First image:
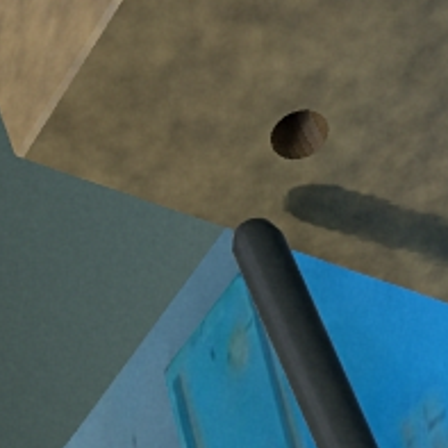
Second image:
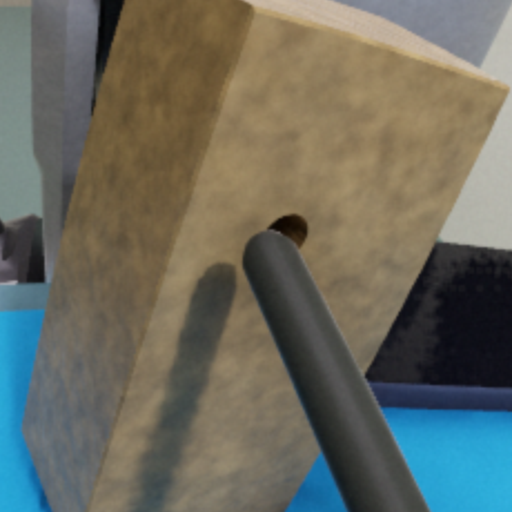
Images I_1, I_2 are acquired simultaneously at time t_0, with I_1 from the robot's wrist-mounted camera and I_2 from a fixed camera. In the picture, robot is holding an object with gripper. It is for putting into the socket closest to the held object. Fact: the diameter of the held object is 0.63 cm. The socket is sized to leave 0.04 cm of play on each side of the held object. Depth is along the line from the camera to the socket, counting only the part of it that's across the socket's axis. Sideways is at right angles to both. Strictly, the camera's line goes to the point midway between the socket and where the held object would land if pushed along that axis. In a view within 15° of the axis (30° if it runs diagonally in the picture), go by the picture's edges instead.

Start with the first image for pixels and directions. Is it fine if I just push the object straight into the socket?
Not yet. Tilt the object's back end 11.9° toward the camera, pivoting on its leading end. Move the object 1.0 cm right and 0.2 cm toward the camera. Then slide it straight in.
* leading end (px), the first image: [249, 223]
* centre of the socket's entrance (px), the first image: [299, 135]
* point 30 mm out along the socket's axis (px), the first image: [393, 315]
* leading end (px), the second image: [261, 240]
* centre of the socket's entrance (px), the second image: [284, 238]
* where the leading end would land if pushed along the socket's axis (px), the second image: [232, 209]
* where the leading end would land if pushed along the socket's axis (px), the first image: [230, 183]
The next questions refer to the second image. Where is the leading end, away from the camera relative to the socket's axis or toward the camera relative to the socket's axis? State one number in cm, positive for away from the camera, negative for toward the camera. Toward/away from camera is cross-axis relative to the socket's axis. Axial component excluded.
-1.0
